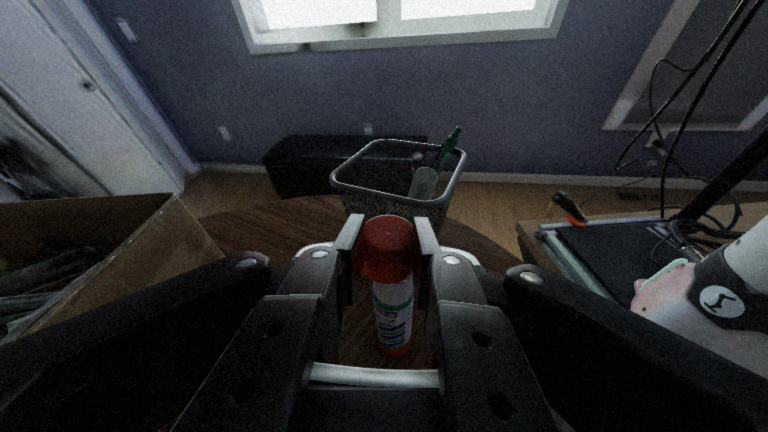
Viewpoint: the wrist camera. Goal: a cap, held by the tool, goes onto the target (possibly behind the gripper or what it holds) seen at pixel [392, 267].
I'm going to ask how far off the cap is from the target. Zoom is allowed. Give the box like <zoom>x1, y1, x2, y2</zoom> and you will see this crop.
<zoom>300, 190, 430, 320</zoom>
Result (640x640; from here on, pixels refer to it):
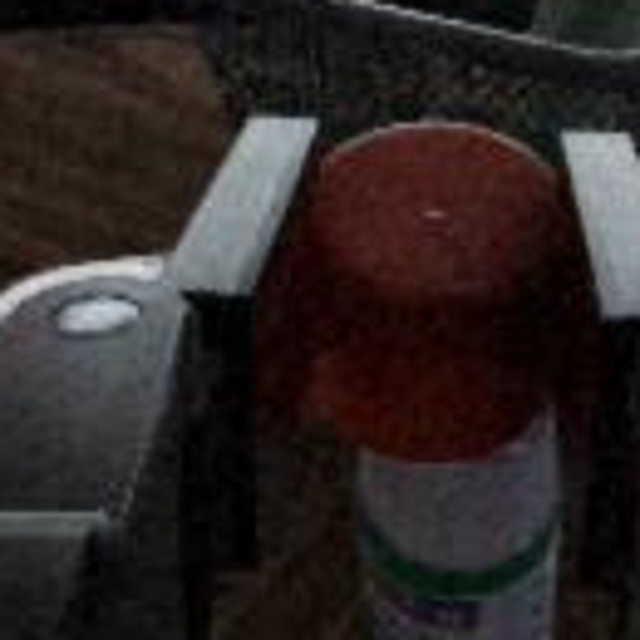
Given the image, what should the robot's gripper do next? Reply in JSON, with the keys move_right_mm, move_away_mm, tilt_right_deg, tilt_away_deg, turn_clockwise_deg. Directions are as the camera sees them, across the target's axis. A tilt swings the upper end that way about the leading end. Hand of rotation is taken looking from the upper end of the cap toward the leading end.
{"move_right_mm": 2.5, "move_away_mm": 5.4, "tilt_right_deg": -3, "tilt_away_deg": 0, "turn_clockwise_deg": 0}
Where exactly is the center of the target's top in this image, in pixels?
(454, 383)
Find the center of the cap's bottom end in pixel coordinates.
(430, 354)
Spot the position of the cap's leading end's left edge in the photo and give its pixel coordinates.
(303, 354)
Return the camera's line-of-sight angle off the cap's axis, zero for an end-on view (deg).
38 degrees
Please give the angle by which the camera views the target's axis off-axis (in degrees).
37 degrees
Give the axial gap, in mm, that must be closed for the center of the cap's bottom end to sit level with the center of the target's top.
12 mm
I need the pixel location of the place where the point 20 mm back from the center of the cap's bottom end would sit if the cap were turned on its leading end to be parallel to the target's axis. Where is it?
(423, 217)
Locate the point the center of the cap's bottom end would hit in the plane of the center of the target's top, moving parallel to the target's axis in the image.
(433, 424)
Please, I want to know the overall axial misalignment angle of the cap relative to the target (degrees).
3 degrees
